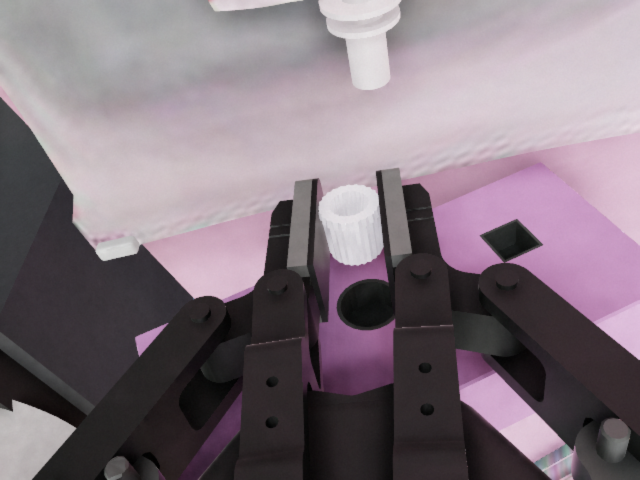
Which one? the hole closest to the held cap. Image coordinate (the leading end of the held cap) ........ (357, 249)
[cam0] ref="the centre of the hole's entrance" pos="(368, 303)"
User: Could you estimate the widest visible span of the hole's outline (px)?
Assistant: 58

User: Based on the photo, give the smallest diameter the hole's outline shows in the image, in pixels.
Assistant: 45

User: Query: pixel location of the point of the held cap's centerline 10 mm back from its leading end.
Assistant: (352, 223)

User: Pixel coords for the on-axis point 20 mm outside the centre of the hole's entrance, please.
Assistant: (359, 258)

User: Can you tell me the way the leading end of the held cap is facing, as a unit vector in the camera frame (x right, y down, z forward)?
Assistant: [0.18, 0.74, 0.65]

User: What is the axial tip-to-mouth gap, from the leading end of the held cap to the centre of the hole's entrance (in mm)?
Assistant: 15.5

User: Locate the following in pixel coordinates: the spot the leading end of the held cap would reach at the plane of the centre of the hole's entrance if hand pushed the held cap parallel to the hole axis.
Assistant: (365, 284)

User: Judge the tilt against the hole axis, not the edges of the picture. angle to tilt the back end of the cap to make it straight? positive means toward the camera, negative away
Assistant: +4°

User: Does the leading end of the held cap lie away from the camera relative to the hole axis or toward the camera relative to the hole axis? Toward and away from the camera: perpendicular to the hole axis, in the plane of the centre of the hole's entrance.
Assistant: Away

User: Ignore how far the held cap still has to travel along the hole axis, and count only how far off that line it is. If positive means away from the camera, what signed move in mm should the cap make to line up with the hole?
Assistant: -7.9 mm
